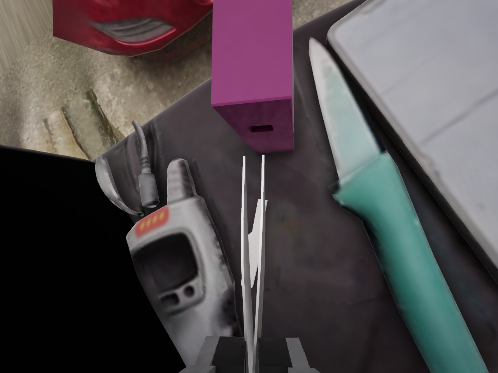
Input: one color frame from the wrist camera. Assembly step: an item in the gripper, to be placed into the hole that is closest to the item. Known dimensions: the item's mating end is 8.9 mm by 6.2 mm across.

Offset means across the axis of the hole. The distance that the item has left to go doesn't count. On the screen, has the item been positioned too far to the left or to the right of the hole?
It has been positioned too far to the left.
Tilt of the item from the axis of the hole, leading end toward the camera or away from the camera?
away
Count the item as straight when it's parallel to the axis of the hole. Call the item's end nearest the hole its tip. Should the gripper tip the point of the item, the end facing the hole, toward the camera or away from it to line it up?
Toward the camera
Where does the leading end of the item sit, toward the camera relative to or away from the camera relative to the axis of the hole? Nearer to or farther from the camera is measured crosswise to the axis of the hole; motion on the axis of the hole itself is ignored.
away
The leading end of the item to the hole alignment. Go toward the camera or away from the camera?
toward
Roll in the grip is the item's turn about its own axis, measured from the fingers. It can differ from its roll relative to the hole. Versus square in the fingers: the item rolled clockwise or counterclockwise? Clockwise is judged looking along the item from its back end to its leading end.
counterclockwise
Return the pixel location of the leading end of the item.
(253, 155)
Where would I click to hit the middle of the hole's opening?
(260, 129)
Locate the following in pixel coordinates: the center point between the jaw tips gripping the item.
(252, 355)
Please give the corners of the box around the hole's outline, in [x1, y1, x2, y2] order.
[246, 124, 274, 132]
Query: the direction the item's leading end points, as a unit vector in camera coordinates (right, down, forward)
[0.00, -0.99, 0.16]
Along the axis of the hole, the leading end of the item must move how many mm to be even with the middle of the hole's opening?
10.6 mm
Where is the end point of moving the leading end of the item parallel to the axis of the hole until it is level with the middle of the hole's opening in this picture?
(253, 130)
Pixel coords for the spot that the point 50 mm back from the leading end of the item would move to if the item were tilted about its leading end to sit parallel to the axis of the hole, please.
(252, 279)
